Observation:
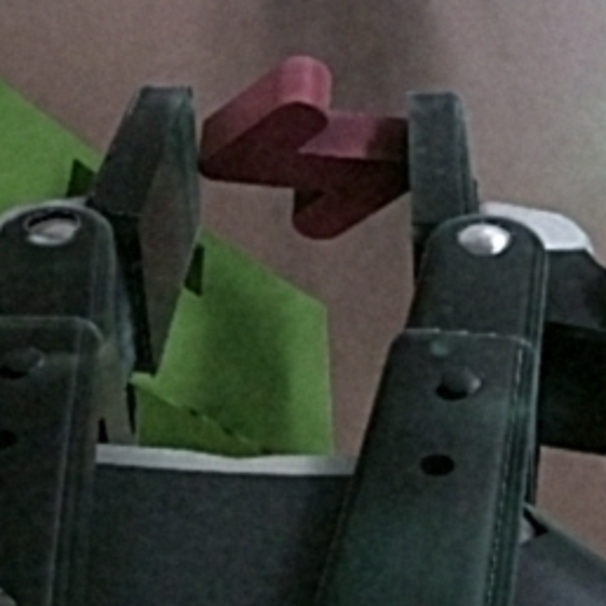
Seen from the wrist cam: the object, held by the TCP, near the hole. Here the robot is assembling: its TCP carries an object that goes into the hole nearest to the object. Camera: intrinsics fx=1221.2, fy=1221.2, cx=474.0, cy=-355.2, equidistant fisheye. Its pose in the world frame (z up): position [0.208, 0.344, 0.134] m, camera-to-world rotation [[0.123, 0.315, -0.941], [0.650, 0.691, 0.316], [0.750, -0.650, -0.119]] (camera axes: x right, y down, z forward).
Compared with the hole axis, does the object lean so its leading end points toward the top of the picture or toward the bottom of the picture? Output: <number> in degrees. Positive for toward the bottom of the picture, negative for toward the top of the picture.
0

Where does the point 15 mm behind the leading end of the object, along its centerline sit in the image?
[328, 139]

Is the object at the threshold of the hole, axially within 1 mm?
no

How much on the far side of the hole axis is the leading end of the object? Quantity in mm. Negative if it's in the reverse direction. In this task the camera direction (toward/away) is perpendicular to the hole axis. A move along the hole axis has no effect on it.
-5

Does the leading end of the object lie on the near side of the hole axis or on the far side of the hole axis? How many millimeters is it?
5 mm to the near side

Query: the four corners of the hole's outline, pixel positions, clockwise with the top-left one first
[74, 157], [204, 247], [201, 297], [63, 207]

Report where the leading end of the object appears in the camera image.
[258, 188]

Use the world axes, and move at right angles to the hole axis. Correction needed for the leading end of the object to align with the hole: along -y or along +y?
-y

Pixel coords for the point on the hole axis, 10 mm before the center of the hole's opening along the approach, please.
[180, 198]

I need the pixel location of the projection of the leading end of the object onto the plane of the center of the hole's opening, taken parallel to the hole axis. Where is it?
[144, 267]

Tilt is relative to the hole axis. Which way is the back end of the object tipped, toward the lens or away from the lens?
Toward the lens

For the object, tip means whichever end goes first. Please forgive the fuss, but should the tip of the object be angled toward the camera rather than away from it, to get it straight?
Yes

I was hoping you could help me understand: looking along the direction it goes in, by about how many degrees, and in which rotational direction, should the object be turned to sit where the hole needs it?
2° clockwise

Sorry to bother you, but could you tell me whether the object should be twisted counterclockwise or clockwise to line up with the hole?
Clockwise

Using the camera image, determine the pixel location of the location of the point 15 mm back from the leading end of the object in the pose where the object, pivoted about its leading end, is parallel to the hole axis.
[334, 133]

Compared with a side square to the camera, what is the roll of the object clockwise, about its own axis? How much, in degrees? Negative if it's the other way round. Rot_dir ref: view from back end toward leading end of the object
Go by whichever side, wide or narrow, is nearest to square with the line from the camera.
-36

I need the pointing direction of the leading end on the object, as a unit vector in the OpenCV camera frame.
[-0.71, 0.65, 0.27]

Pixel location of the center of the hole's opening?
[137, 228]

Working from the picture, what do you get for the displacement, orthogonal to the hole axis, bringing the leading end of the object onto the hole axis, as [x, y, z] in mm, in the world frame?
[-6.7, -2.1, 0.0]

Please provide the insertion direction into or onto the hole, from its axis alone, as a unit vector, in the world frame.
[0.00, 0.00, -1.00]
